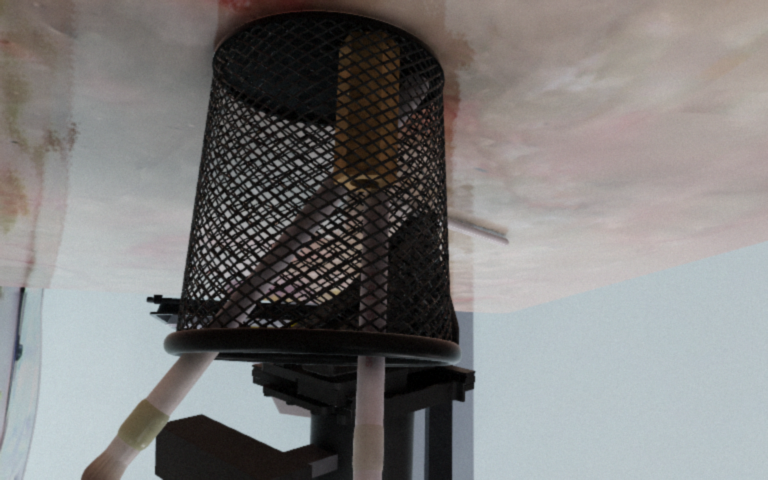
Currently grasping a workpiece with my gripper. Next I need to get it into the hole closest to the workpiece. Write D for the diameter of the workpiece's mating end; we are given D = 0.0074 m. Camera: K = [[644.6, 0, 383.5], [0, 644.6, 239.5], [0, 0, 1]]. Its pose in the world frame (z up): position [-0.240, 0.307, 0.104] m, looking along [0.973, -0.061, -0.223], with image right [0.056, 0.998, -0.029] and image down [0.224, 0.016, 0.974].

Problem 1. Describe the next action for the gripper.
Tilt the workpiece's tail end 12° away from the camera, pivoting on its leading end. Shift the workpiece 3.7 mm left and 3.4 mm toward the camera. Then slide it straight in.
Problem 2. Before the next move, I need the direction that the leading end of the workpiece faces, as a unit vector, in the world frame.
[0.21, -0.02, -0.98]
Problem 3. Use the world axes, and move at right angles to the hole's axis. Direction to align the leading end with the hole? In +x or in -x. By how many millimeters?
-x, 3.7 mm
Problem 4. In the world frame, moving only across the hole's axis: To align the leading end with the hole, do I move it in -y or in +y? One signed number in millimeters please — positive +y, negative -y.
-3.4
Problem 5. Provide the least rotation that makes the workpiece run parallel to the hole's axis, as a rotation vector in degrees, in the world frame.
[1, 12, 0]
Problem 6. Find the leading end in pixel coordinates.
[377, 190]
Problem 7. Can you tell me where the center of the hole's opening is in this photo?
[364, 183]
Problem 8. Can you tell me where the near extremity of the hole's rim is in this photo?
[364, 178]
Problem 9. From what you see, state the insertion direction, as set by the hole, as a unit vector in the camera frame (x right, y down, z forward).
[0.03, -0.97, 0.22]
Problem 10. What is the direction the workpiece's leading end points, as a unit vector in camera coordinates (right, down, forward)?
[0.02, -0.91, 0.42]
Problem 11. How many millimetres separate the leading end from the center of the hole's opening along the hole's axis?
0.8 mm
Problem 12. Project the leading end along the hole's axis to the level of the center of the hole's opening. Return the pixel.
[377, 187]
